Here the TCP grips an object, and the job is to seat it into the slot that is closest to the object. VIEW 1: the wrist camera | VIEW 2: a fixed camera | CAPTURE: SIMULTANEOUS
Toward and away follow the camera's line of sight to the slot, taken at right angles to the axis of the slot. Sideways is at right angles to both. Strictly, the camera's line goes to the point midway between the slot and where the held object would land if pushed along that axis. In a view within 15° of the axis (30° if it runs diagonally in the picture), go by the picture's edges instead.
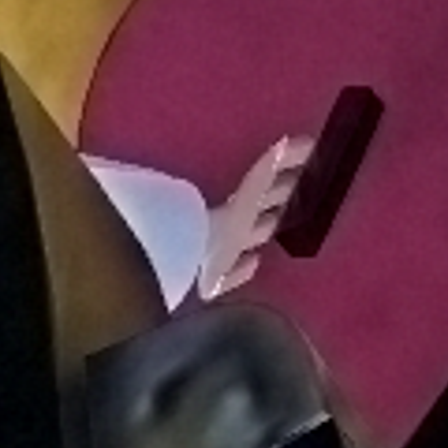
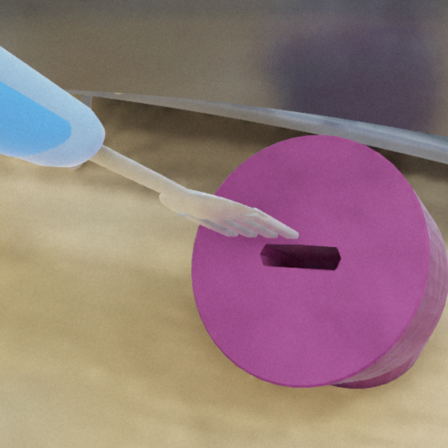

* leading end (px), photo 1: [277, 206]
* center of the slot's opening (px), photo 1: [330, 171]
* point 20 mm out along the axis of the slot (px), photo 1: [302, 177]
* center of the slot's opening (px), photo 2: [299, 256]
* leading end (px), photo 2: [262, 234]
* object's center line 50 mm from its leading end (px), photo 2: [107, 160]
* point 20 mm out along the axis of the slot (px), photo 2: [265, 241]
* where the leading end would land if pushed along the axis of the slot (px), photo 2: [310, 257]
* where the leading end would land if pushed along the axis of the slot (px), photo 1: [319, 194]

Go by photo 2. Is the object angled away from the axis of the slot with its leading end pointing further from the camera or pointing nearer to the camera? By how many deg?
further, 1 degree

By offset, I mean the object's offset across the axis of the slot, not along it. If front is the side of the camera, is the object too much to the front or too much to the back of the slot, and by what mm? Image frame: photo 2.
Too much to the front, 3 mm.

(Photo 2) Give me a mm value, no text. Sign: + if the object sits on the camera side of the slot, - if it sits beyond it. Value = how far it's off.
3
